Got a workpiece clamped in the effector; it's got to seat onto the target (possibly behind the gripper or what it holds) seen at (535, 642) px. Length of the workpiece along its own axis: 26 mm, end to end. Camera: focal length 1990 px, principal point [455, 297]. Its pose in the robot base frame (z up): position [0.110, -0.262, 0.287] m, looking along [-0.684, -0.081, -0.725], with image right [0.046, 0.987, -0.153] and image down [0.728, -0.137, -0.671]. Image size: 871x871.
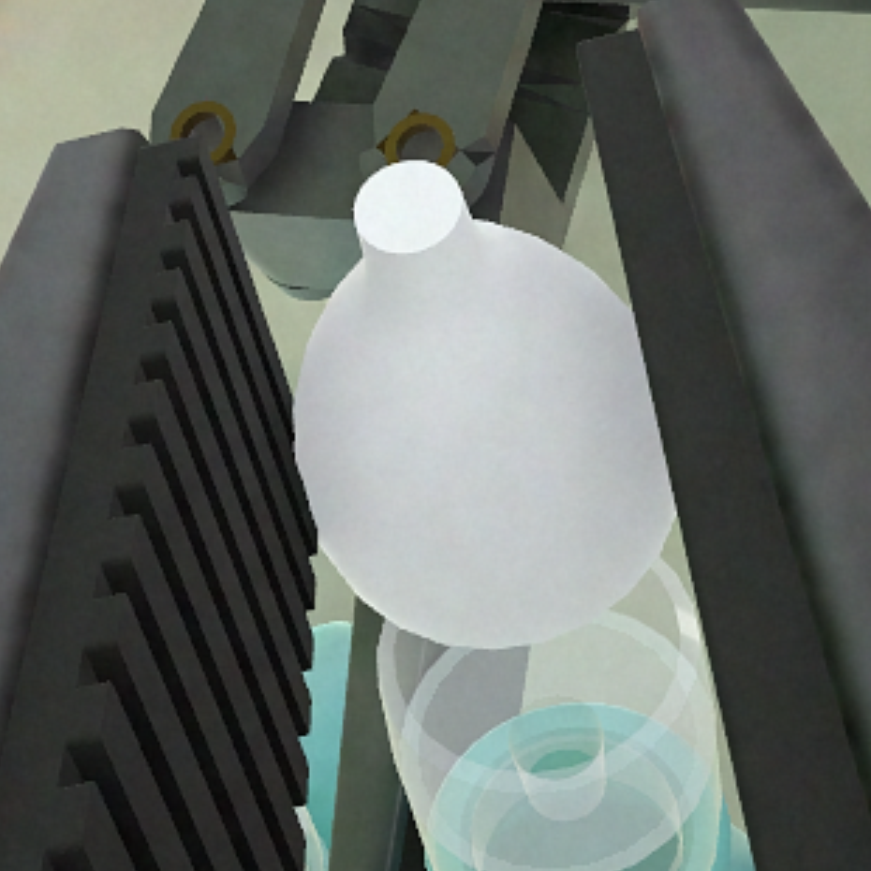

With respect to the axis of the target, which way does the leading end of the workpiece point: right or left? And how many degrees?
right, 2°
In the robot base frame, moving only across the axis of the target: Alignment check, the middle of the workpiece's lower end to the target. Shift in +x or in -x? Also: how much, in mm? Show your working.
Move right ≈ 0.0 mm, along [-0.12, 0.99, 0.00]
Move away from the camera ≈ 0.4 mm, along [-0.99, -0.12, 0.00]
x: 0.0 × -0.12 + 0.4 × -0.99 = -0.4 mm
Answer: -x, 0.4 mm
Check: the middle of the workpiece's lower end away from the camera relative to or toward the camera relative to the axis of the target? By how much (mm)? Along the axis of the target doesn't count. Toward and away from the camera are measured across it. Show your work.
Leading end at [497, 474], target at [535, 642]
Gap along the axis ≈ 16.9 mm
Pushed straight on, it lands at [537, 649]
Its miss has a component of 6.3 px toward the camera
Scale that way ≈ 14.44 px/mm
Offset = 6.3 / 14.44 = 0.4 mm
Answer: toward, 0.4 mm
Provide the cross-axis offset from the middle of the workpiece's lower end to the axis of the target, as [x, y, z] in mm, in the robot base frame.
[-0.4, -0.1, 0.0]
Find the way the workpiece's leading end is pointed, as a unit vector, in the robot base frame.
[-0.21, 0.02, -0.98]
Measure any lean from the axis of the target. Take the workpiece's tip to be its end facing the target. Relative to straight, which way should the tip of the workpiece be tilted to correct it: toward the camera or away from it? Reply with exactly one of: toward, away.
toward
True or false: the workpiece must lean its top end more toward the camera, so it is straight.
False
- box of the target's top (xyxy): [375, 510, 699, 790]
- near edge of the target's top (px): [568, 786]
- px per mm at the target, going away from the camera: 14.4
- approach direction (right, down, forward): [0.15, 0.67, 0.73]
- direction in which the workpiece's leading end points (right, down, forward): [0.16, 0.50, 0.85]
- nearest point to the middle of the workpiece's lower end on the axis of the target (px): [496, 468]
